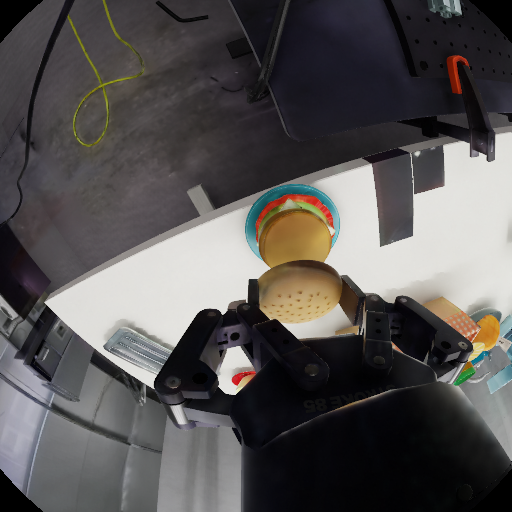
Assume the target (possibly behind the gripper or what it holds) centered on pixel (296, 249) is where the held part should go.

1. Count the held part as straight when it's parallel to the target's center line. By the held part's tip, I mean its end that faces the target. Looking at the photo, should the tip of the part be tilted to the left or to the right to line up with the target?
To the left.
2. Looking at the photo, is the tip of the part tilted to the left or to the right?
To the right.
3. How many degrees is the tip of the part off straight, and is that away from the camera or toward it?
10°, toward the camera
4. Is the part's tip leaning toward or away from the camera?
It's leaning toward the camera.
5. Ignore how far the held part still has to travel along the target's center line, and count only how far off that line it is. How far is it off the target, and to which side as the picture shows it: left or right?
6.3 mm to the left
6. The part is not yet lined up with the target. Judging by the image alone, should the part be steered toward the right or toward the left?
Toward the right
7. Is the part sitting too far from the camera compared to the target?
Yes
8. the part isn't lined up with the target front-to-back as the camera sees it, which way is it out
back, away from the camera
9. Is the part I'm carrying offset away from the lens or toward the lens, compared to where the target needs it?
It's offset away from the lens.
